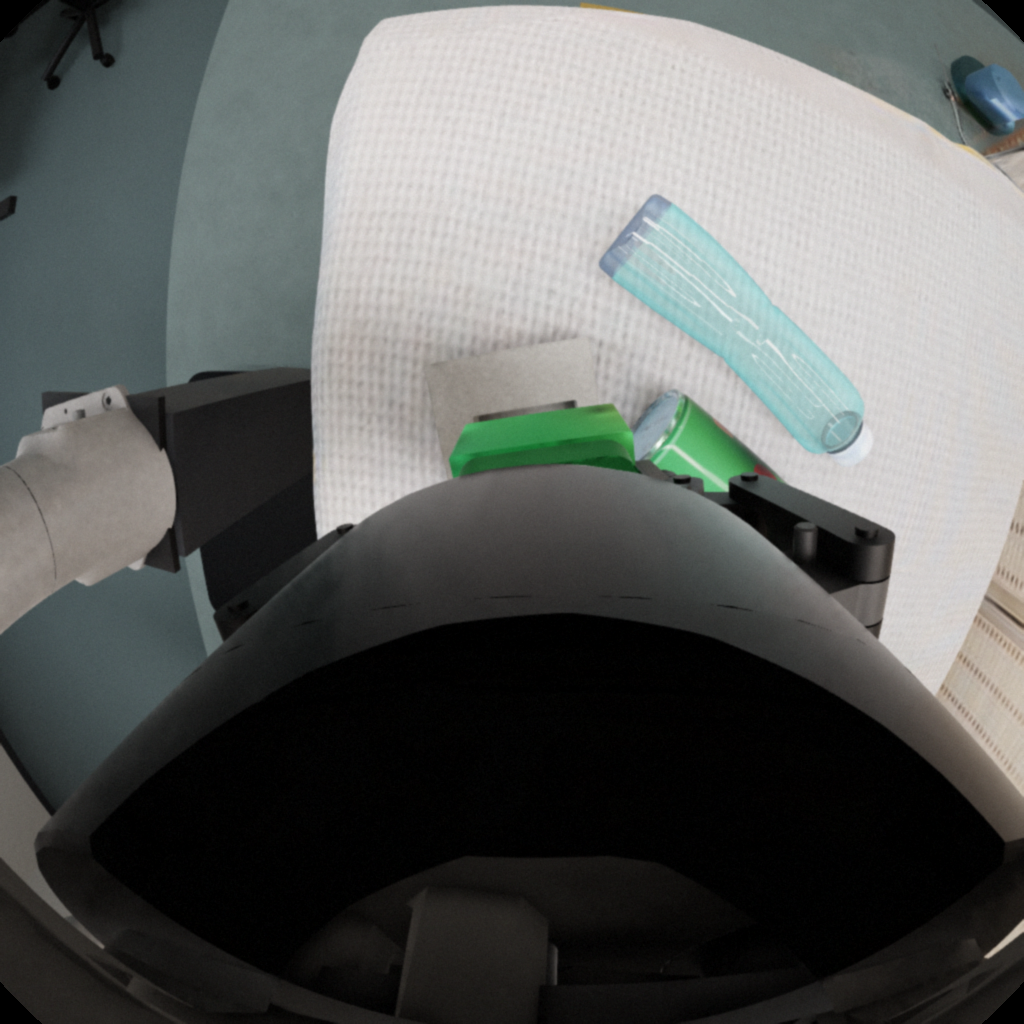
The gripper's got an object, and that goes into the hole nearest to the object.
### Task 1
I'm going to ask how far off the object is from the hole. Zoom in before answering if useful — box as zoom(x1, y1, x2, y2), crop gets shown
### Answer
zoom(390, 300, 740, 650)
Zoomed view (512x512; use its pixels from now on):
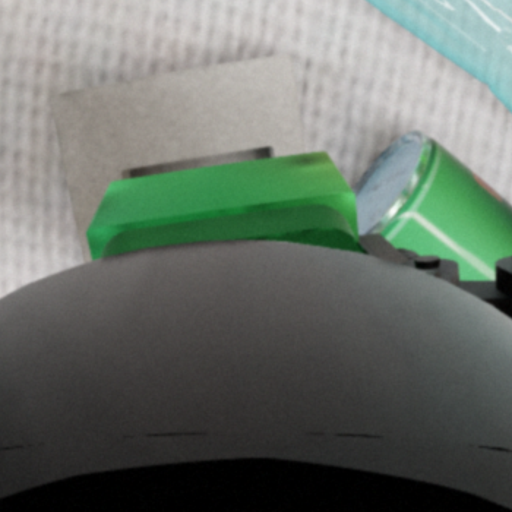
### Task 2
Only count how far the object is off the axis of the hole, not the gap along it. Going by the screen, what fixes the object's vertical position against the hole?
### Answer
Bring it lower
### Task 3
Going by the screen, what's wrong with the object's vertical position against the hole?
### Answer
It's high
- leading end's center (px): (232, 266)
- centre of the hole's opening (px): (209, 231)
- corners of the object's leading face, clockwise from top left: (108, 182), (327, 150), (343, 344), (148, 369)
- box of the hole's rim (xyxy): [120, 145, 293, 312]
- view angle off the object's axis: 22.7°
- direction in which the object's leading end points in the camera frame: [0.04, -0.44, 0.90]
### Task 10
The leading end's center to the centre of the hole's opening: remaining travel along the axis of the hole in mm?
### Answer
Unclear from nearly end-on: about 84 to 115 mm. A look from the side would settle it.
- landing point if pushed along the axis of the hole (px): (226, 206)
